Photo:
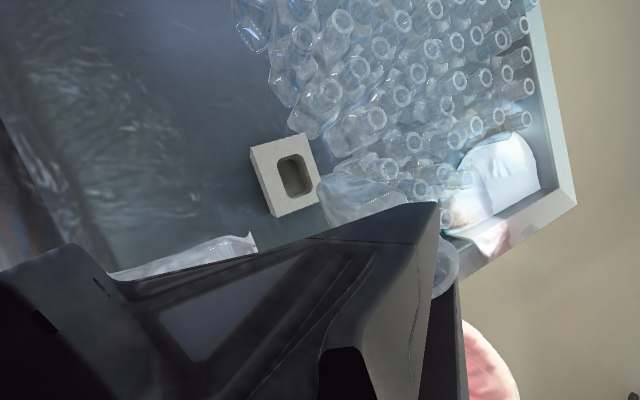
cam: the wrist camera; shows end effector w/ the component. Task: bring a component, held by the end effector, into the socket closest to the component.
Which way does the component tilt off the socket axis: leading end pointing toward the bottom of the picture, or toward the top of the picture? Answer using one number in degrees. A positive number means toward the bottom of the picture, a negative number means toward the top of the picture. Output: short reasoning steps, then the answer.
Leading end at (339, 201)
30 mm back along its center line: (357, 215)
If it were straight, that would be at (363, 203)
The difference has a component of 12.3 px toward the bottom of the picture
At about 2.05 px/mm, that's 12.3 / 2.05 = 6.0 mm
Its rear end leans asin(6.0 / 30) = 12° that way, so its leading end points toward the top of the picture
Final answer: -12

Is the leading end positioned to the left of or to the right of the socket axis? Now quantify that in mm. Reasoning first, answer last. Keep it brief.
Leading end at (339, 201), socket at (295, 176)
Gap along the axis ≈ 59.8 mm
Pushed straight in, it lands at (311, 199)
Its miss has a component of 16.6 px to the right
Scale that way ≈ 1.12 px/mm
Offset = 16.6 / 1.12 = 14.8 mm
Final answer: right, 14.8 mm

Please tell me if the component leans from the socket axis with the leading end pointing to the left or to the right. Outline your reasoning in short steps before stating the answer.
Leading end at (339, 201)
30 mm back along its center line: (357, 215)
If it were straight, that would be at (363, 203)
The difference has a component of 5.4 px to the left
At about 1.83 px/mm, that's 5.4 / 1.83 = 3.0 mm
Its rear end leans asin(3.0 / 30) = 6° that way, so its leading end points to the right
Final answer: right

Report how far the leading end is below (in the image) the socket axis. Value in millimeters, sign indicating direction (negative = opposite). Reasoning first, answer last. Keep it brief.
Leading end at (339, 201), socket at (295, 176)
Gap along the axis ≈ 59.8 mm
Pushed straight in, it lands at (311, 199)
Its miss has a component of 23.5 px toward the bottom of the picture
Scale that way ≈ 1.15 px/mm
Offset = 23.5 / 1.15 = 20.4 mm
Final answer: 20.4

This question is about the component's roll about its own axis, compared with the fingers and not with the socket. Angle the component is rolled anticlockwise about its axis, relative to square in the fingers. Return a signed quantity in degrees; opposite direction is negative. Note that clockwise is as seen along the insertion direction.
-3

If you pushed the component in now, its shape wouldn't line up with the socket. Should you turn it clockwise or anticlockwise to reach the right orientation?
Turn it clockwise.

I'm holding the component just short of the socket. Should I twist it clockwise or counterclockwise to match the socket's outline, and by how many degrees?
Clockwise, 5 degrees.
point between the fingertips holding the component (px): (425, 232)
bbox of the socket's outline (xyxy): [276, 153, 312, 198]
